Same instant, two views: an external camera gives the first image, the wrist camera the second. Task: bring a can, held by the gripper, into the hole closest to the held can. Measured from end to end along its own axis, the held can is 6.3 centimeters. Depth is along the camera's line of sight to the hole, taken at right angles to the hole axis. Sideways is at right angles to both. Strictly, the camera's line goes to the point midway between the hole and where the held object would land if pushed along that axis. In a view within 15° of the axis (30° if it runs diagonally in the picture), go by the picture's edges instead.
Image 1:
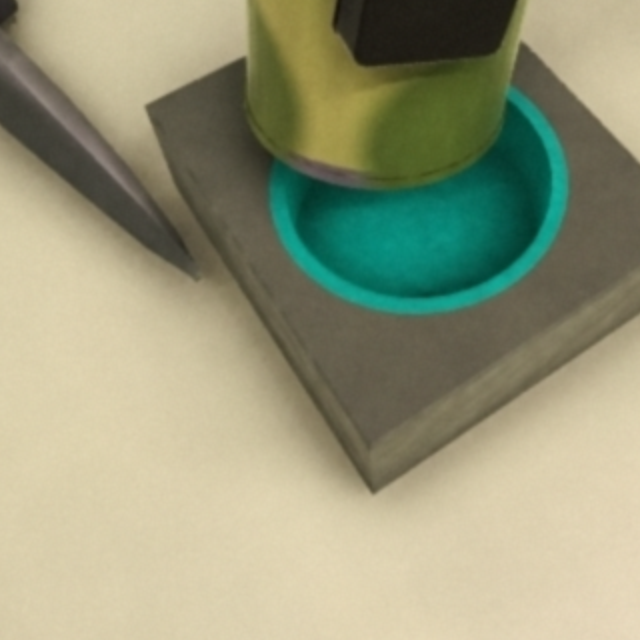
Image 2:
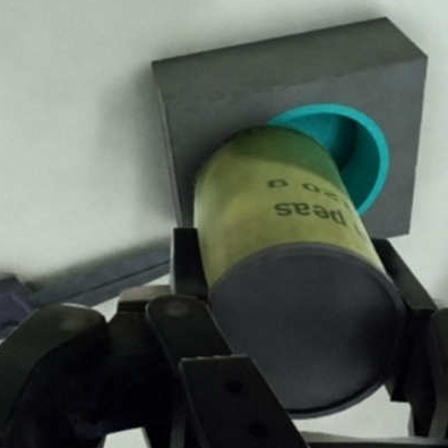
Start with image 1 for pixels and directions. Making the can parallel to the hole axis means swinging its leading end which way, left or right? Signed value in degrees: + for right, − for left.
5
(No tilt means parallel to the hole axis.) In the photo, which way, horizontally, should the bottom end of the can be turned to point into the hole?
Right
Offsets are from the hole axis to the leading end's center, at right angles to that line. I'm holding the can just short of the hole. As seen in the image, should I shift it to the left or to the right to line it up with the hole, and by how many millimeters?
To the right, 7.1 mm
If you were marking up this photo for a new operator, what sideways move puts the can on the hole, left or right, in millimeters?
Right, 7.1 mm
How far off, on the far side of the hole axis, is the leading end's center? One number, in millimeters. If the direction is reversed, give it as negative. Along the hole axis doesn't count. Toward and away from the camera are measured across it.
12.0
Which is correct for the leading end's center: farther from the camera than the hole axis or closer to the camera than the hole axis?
farther
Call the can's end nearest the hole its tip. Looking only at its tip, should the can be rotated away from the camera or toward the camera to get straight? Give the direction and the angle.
Away from the camera, 13°
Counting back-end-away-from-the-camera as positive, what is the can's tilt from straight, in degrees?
13 degrees
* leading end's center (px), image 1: [376, 96]
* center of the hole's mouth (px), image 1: [418, 176]
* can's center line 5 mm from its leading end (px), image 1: [378, 73]
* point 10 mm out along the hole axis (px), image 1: [420, 142]
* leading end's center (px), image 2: [266, 196]
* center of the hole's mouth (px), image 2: [308, 178]
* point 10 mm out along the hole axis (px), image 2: [319, 199]
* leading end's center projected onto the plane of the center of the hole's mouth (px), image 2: [261, 184]
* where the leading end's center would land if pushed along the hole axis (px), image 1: [376, 115]
